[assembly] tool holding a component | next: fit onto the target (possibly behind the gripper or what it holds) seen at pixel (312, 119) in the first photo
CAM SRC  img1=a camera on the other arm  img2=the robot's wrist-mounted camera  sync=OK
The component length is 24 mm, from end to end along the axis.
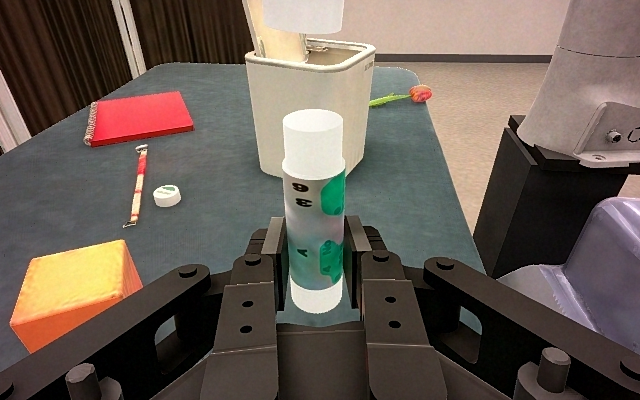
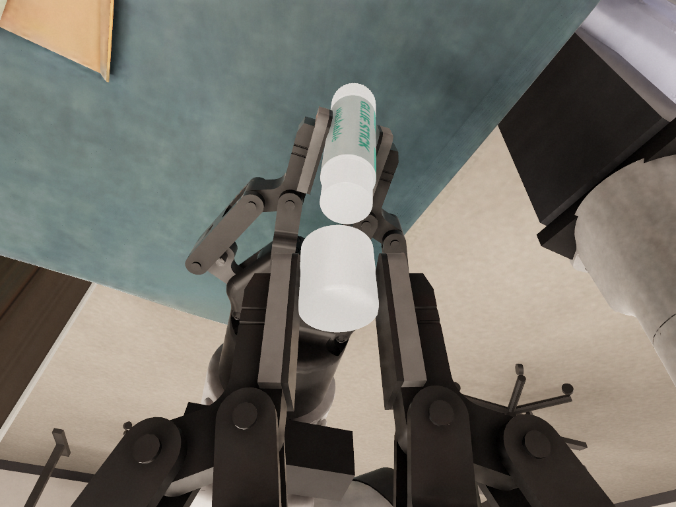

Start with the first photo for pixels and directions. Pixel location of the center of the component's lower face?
[302, 25]
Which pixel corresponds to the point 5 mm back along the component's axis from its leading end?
[303, 7]
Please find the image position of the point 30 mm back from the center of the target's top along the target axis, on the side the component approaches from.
[311, 21]
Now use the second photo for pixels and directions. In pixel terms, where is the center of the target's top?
[346, 204]
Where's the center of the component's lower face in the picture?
[337, 250]
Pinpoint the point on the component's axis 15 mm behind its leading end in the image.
[338, 287]
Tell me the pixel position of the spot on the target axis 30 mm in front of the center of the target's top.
[341, 262]
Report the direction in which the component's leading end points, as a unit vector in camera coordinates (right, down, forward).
[-0.02, -0.74, 0.67]
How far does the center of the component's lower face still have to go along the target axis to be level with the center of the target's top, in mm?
28.3 mm
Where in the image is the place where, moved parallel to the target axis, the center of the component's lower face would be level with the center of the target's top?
[341, 196]
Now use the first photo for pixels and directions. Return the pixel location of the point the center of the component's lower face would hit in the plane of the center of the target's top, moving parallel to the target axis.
[304, 115]
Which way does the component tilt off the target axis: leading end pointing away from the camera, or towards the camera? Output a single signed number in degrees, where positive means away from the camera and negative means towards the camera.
0.4
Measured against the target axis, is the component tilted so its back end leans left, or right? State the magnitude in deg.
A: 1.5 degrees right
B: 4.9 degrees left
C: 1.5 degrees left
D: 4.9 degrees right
D
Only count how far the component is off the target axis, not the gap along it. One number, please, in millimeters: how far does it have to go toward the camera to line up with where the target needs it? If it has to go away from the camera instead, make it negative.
+3.1 mm
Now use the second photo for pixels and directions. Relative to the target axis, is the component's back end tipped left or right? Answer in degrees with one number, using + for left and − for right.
-4.7
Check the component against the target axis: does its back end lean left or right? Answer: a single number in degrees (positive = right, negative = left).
4.7
